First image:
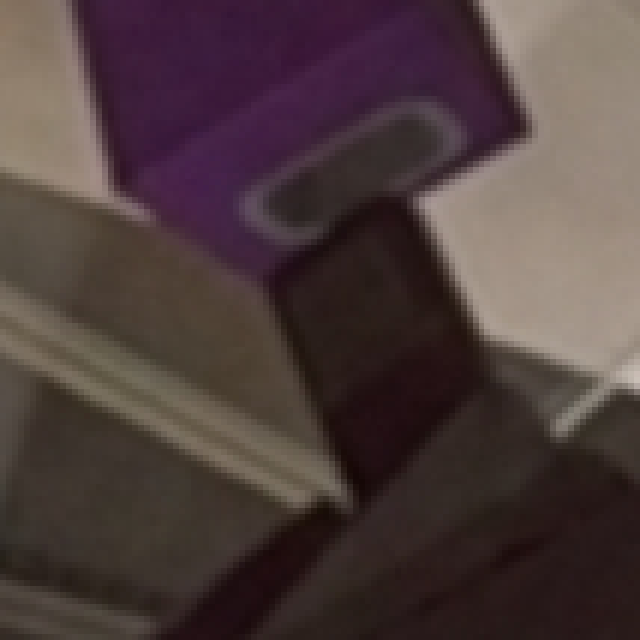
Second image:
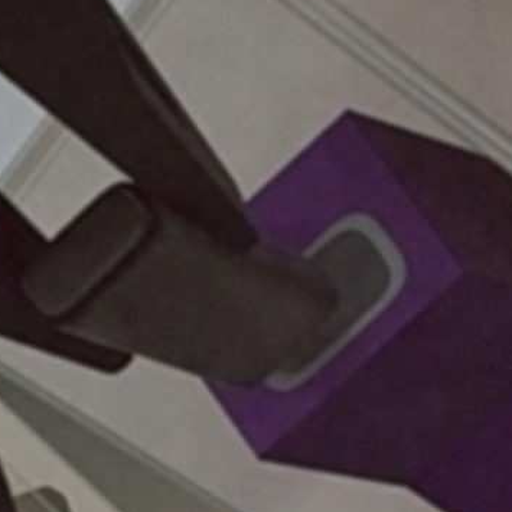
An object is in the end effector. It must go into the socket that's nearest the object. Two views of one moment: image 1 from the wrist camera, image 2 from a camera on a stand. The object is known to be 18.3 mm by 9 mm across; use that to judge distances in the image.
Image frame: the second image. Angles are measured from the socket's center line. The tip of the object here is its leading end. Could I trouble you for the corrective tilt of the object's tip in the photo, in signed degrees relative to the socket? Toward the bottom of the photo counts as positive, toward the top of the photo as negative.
-3°

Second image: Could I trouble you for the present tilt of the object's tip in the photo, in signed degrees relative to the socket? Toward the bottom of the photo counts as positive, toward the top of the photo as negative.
+3°

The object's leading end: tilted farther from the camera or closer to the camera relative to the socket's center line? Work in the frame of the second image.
Farther

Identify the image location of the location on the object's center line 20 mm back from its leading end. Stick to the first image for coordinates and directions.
(408, 400)

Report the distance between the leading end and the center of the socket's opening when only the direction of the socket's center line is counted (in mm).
5.8 mm

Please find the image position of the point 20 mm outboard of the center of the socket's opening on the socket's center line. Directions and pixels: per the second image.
(246, 283)

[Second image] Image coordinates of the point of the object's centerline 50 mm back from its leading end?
(115, 263)

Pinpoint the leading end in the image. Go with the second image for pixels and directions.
(279, 326)

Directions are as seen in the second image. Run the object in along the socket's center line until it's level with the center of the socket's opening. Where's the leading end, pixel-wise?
(300, 331)

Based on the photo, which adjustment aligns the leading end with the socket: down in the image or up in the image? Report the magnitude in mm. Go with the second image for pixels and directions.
Up, 4.1 mm

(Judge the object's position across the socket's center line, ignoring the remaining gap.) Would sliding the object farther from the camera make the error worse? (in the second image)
Yes

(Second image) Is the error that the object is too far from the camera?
Yes

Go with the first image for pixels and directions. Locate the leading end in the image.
(337, 242)

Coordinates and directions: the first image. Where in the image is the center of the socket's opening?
(352, 174)

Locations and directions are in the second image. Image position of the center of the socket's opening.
(320, 302)

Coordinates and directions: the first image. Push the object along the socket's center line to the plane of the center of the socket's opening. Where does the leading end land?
(323, 198)
